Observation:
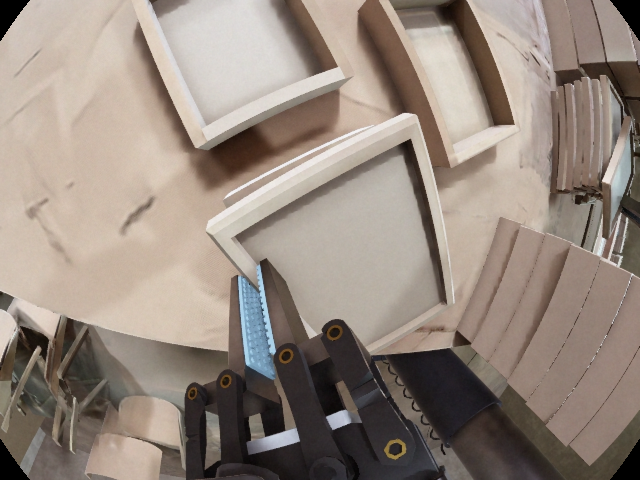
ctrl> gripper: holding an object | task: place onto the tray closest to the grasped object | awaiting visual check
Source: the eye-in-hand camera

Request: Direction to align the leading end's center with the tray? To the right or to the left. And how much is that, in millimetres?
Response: Left, 0.2 mm
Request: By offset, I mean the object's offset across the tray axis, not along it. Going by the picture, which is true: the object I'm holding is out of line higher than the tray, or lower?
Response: higher
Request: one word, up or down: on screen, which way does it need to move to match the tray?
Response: down
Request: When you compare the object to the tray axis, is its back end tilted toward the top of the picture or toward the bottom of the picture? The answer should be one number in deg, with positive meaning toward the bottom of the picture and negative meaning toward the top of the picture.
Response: 12
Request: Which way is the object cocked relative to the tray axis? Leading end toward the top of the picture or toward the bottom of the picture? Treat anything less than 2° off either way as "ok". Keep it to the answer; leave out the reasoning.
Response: Up
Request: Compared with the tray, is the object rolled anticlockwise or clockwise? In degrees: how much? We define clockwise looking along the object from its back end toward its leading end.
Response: Anticlockwise, 4°
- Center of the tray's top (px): [349, 257]
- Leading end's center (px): [363, 271]
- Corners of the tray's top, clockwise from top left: [221, 200], [377, 123], [433, 295], [323, 359]
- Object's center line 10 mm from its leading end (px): [369, 279]
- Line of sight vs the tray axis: 29°
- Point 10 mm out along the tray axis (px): [353, 262]
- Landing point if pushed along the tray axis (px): [349, 255]
